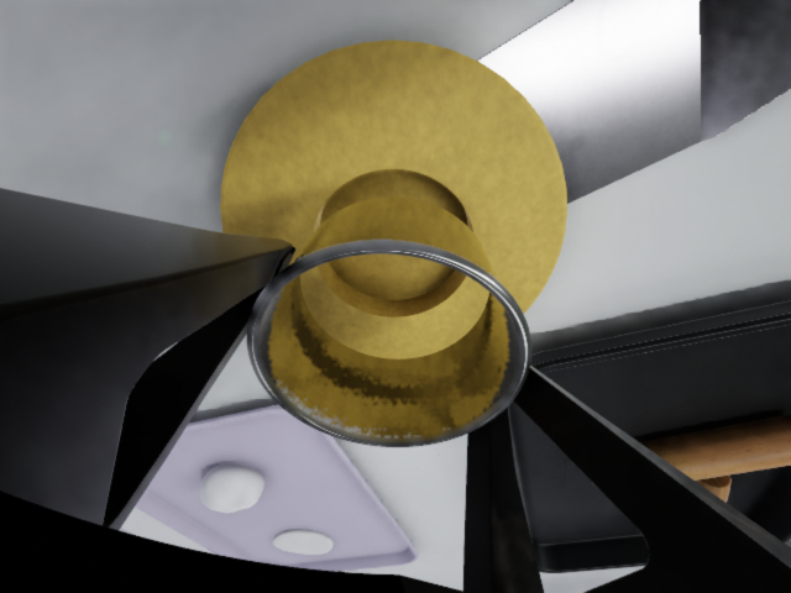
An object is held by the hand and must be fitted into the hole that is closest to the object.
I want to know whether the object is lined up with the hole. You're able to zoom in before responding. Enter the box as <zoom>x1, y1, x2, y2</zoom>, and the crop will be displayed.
<zoom>280, 110, 580, 410</zoom>
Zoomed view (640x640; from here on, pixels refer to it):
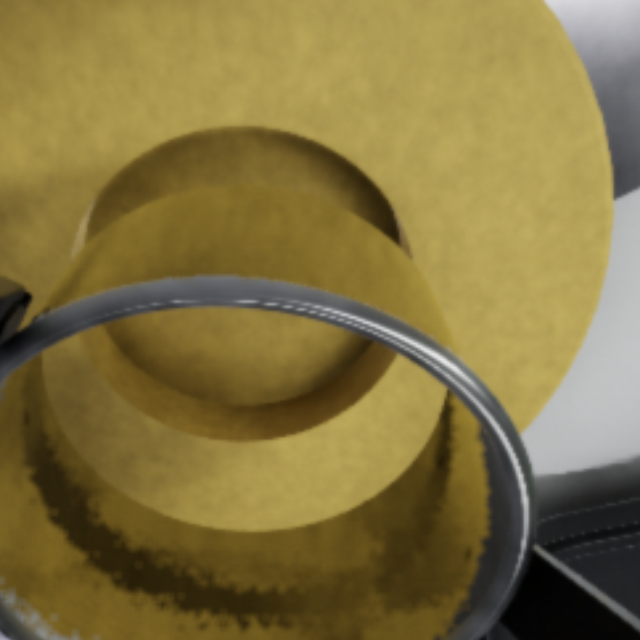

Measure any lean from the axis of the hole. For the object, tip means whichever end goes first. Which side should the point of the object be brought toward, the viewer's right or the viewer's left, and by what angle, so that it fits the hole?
The viewer's left, 2.2°

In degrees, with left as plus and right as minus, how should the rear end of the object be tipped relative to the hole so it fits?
-2.2°

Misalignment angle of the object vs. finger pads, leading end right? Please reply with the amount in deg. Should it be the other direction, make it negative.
-0.2

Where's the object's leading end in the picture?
(243, 388)

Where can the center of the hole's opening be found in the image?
(241, 306)

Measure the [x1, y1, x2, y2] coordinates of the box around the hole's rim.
[68, 127, 415, 441]

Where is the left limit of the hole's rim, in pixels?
(69, 302)

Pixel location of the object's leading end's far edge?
(239, 532)

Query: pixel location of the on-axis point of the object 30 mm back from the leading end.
(231, 521)

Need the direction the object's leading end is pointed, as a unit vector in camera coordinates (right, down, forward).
[0.05, -0.57, 0.82]

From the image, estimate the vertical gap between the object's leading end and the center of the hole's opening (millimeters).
28 mm

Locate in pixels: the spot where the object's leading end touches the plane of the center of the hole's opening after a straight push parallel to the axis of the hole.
(244, 310)

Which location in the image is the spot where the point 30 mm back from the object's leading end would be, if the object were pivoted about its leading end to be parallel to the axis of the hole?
(240, 521)
